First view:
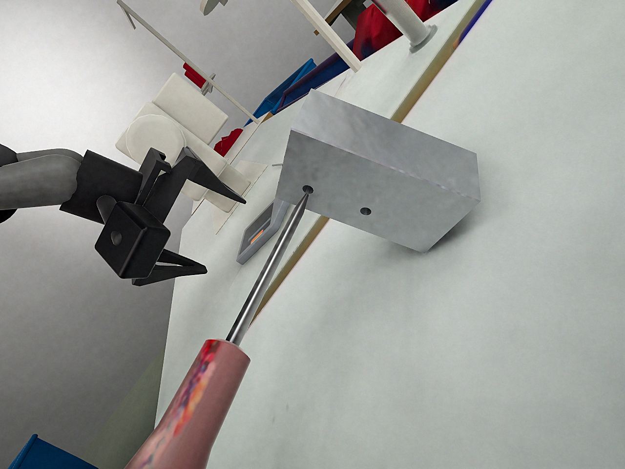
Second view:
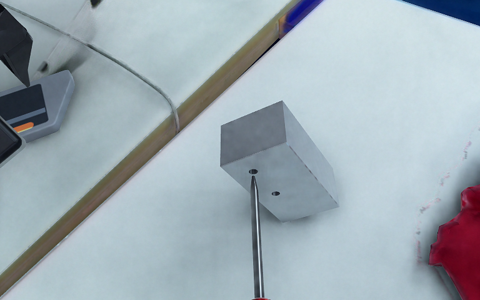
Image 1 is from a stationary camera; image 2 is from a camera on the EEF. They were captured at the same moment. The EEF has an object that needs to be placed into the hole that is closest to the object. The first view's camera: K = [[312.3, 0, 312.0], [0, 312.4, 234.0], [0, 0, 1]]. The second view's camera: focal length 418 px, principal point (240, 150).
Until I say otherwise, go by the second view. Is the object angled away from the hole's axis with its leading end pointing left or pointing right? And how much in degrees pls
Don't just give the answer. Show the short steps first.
Leading end at (253, 176)
50 mm back along its center line: (257, 253)
If it were straight, that would be at (256, 257)
The difference has a component of 0.8 px right
At about 1.96 px/mm, that's 0.8 / 1.96 = 0.4 mm
Its rear end leans asin(0.4 / 50) = 0° that way
So: 0°
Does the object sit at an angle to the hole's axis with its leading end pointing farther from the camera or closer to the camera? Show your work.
Leading end at (253, 176)
50 mm back along its center line: (257, 253)
If it were straight, that would be at (256, 257)
The difference has a component of 3.5 px closer to the camera
At about 0.8 px/mm, that's 3.5 / 0.8 = 4.4 mm
Its rear end leans asin(4.4 / 50) = 5° that way, so its leading end points farther from the camera
So: farther
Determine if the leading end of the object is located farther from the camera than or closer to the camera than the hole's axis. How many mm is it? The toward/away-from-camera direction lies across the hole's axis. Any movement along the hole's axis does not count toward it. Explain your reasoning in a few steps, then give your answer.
The second view: leading end at (253, 176), hole at (253, 171)
The first view: leading end at (306, 194), hole at (307, 189)
Let g be the gap along the axis, d the offset away from the second view's camera, and s the offset to the right in the second view
s ≈ -0.1 mm
In the second view it looks 2.9 mm out along the axis: 0.82 g + 0.57 d = 2.9
In the first view it looks 0.5 mm across the axis (right is positive): 0.89 d + 0.46 s = 0.5
Solving: g = 3.1 mm, d = 0.6 mm
So: farther, 0.6 mm
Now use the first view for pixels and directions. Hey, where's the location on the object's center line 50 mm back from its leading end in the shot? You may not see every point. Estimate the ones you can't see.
(262, 282)
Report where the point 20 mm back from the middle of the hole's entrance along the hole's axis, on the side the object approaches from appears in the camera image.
(295, 221)
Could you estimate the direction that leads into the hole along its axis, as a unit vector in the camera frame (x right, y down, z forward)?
[0.25, -0.77, 0.59]
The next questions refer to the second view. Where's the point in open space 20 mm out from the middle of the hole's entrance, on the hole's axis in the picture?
(254, 201)
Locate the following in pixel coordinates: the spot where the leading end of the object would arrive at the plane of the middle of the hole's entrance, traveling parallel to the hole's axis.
(253, 172)
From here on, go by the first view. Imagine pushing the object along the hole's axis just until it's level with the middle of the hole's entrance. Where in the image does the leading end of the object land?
(308, 190)
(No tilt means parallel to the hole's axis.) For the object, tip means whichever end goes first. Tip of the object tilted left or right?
Right
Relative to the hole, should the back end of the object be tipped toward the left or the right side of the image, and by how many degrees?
Toward the right side, 4 degrees
